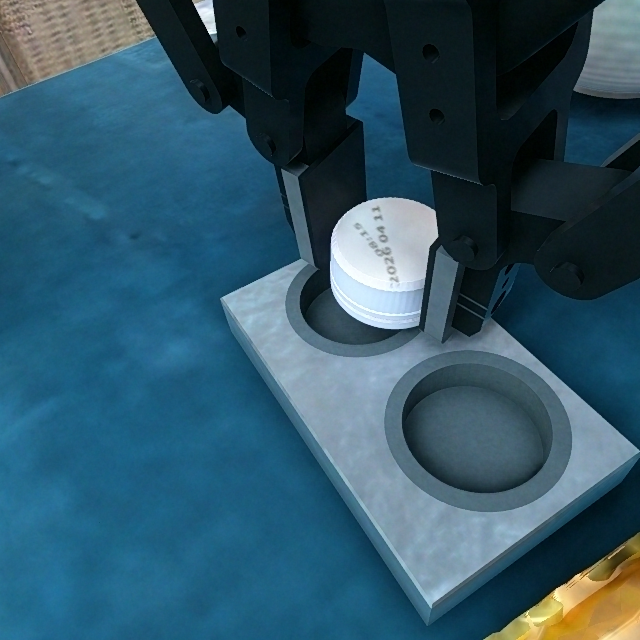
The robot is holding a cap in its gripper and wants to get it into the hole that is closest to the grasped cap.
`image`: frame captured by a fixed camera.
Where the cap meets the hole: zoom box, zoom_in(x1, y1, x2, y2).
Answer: zoom_in(240, 130, 600, 490)
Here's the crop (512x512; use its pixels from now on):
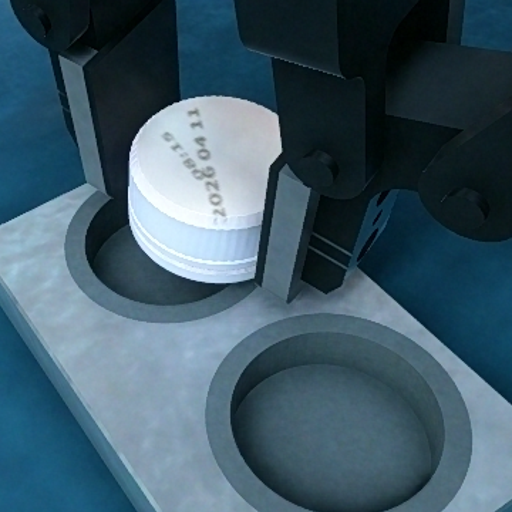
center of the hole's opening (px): [169, 237]
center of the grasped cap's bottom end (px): [213, 214]
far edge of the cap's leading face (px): [210, 153]
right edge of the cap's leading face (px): [299, 216]
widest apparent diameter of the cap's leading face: 171 px
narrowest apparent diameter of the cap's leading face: 129 px
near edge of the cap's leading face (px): [217, 284]
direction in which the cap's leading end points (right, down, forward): [0.01, 0.59, 0.81]
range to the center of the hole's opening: 15.9 cm
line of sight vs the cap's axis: 41 deg
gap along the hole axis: 0.53 cm
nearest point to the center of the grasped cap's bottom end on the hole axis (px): [168, 219]
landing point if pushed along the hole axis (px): [213, 233]
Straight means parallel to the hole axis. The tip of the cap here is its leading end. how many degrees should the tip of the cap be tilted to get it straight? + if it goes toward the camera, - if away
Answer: +4°
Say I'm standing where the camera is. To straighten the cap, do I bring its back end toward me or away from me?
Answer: Away
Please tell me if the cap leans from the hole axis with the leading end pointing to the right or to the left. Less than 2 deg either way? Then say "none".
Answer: left
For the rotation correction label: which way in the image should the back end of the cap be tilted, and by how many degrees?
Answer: Left, 5°
